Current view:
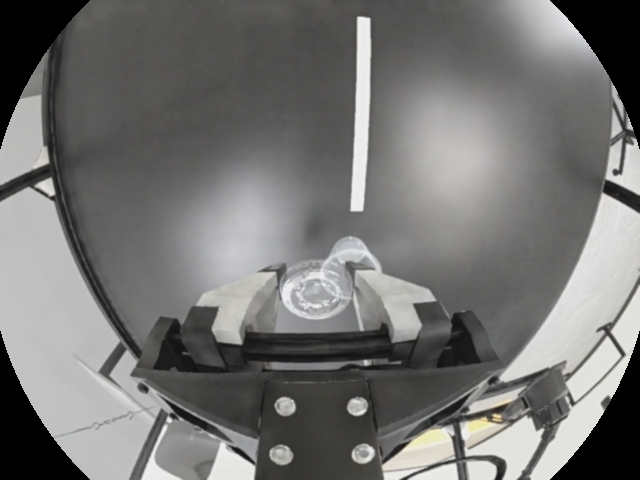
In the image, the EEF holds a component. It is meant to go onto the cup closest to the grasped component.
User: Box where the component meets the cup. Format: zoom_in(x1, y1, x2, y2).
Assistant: zoom_in(240, 170, 480, 410)
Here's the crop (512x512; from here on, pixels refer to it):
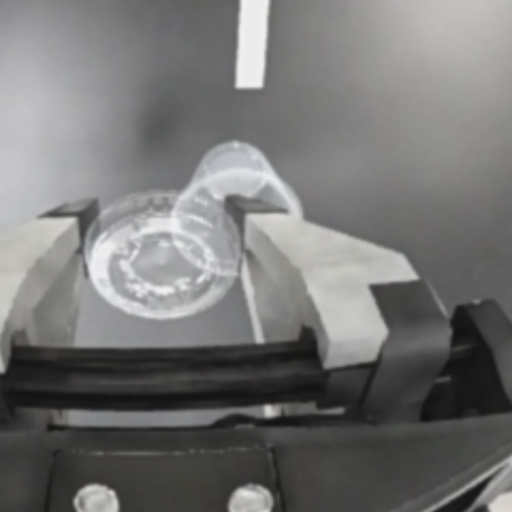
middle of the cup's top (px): x=236, y=227
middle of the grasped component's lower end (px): x=162, y=254
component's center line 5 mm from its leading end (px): x=163, y=265
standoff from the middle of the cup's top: 15.3 mm

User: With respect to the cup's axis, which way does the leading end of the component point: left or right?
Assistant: left

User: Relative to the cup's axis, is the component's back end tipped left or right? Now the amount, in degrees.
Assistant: 6.4 deg right
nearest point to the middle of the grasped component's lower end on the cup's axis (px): x=238, y=258
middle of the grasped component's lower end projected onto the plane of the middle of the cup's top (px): x=167, y=224
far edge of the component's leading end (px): x=162, y=306

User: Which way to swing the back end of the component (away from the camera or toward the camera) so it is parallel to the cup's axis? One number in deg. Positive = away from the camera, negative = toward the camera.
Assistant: -2.8
